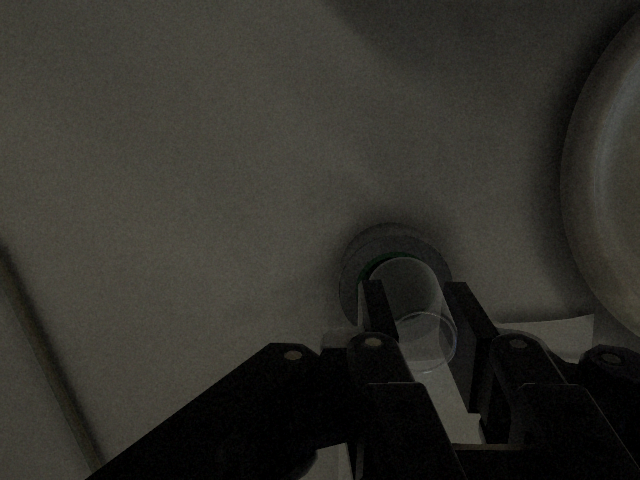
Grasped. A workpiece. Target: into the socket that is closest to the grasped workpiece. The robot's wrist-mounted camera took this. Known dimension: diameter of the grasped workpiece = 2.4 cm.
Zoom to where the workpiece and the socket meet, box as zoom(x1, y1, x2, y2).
zoom(260, 140, 470, 350)
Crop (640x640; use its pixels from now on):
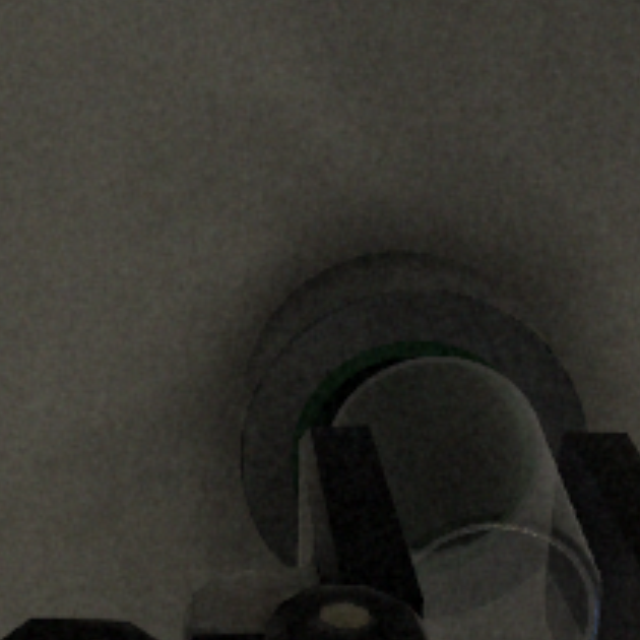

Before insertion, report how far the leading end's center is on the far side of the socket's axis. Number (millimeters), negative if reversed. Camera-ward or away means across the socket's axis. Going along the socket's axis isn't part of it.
-4.4

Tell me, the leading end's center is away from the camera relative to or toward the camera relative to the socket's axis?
Toward

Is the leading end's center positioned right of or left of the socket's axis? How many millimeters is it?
2.1 mm right

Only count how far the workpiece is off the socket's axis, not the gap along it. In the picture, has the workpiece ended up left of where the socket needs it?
No

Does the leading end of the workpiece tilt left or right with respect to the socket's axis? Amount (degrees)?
1° left

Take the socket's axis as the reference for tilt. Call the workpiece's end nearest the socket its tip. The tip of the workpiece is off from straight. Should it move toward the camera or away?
away
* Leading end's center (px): [433, 458]
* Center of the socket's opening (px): [413, 460]
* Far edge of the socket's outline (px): [444, 556]
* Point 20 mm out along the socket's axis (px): [430, 517]
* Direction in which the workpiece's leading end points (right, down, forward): [-0.02, -0.34, 0.94]
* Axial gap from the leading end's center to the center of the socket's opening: 14.4 mm
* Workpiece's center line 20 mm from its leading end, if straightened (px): [454, 520]
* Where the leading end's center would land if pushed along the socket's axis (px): [420, 420]
